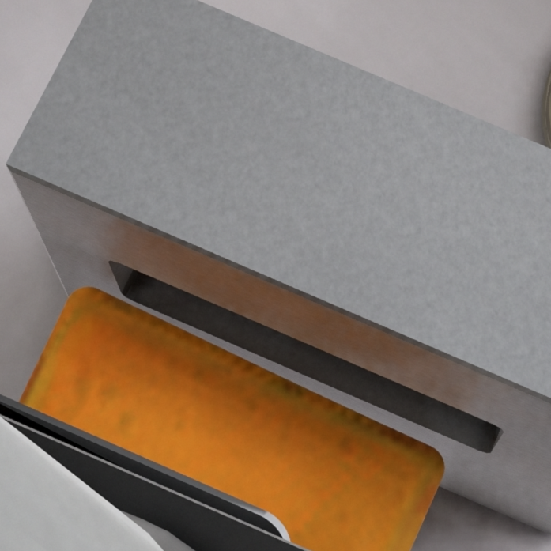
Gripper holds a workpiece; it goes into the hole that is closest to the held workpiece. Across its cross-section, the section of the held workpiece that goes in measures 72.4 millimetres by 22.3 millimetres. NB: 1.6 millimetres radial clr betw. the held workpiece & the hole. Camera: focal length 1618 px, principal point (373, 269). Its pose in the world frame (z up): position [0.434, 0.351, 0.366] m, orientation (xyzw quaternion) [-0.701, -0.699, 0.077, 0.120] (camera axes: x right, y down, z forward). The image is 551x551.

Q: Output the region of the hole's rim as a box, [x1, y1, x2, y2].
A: [107, 257, 508, 455]
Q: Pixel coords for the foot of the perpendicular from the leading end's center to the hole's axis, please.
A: (293, 384)
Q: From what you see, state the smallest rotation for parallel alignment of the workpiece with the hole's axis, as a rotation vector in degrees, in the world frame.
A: [-2, -6, 1]
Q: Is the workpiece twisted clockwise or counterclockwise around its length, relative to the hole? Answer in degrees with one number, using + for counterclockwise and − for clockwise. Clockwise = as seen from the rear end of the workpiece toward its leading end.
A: -2
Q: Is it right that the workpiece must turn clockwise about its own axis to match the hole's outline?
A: no
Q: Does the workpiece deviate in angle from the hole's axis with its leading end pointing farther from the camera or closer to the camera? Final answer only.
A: closer
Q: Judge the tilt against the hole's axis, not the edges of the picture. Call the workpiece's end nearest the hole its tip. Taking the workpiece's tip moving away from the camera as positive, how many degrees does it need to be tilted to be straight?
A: 6°
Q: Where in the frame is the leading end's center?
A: (265, 371)
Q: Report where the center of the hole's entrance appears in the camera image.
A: (304, 359)
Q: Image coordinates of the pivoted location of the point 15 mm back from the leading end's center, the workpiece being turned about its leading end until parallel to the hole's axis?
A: (230, 447)
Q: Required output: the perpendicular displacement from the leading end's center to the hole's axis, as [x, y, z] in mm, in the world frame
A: [2.2, 4.9, -0.7]
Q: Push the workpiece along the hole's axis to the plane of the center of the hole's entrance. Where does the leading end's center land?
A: (277, 346)
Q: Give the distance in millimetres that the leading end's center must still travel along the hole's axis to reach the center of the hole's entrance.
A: 5.0 mm
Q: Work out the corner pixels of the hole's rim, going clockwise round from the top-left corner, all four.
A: (107, 257), (508, 430), (488, 455), (120, 295)
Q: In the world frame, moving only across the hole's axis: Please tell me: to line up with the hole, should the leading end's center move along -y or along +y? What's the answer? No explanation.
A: +y
